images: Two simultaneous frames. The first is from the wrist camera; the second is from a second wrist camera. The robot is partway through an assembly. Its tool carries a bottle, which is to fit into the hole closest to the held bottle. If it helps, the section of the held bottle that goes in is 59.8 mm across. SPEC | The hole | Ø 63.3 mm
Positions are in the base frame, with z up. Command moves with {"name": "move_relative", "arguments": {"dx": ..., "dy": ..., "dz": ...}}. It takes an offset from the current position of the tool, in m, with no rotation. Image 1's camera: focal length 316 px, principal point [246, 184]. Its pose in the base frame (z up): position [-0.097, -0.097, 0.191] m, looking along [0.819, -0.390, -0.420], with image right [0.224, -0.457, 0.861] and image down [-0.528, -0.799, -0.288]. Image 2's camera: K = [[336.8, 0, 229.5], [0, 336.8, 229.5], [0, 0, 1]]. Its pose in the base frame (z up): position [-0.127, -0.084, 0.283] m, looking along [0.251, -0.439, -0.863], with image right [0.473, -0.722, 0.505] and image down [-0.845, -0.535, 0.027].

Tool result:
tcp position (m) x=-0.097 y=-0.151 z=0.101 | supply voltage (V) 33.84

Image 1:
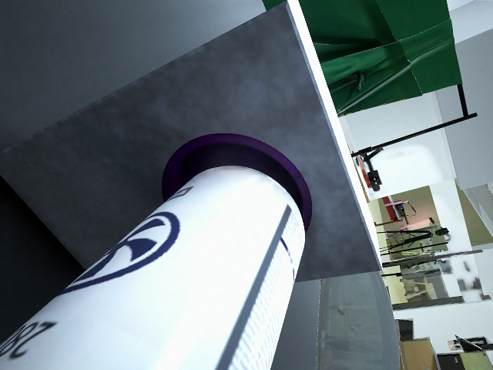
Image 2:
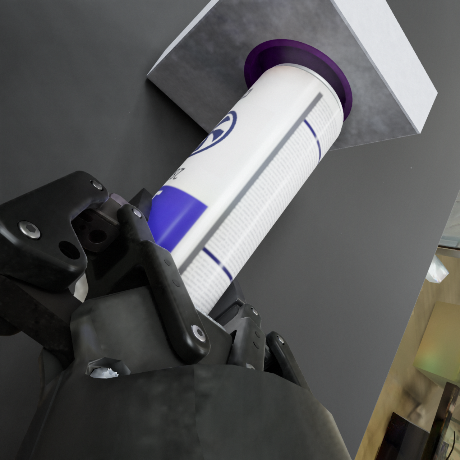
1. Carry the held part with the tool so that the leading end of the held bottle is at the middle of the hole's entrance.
{"name": "move_relative", "arguments": {"dx": 0.005, "dy": 0.008, "dz": -0.001}}
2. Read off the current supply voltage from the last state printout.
33.84 V
